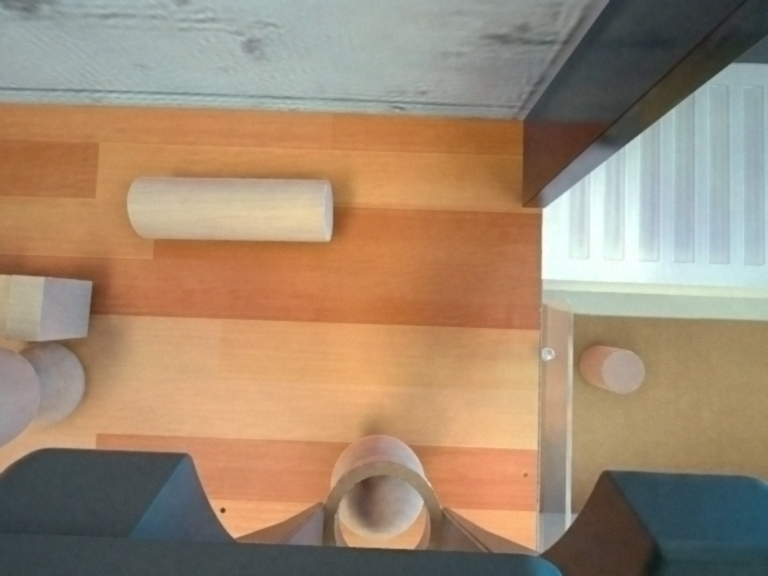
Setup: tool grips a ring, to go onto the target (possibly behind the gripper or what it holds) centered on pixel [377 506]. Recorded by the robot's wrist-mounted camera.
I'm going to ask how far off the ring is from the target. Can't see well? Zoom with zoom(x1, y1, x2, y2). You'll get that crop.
zoom(290, 376, 490, 576)
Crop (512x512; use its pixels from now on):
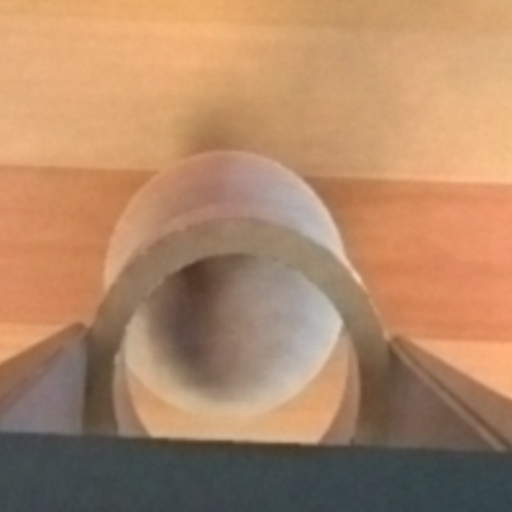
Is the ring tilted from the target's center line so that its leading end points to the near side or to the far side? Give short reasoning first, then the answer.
If it were straight, the ring would be seen about 26° from end-on
It's seen about 14° from end-on
Its rear end leans 26 - 14 = 12° to the near side, so its leading end points to the far side
Answer: Far side
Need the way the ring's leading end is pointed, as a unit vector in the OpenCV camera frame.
[0.00, 0.26, 0.97]
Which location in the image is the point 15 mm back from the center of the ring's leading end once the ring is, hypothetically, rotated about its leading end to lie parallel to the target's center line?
[235, 411]
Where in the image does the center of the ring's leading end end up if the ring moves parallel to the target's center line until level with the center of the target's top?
[237, 332]
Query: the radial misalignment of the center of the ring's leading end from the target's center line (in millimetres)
2.1 mm
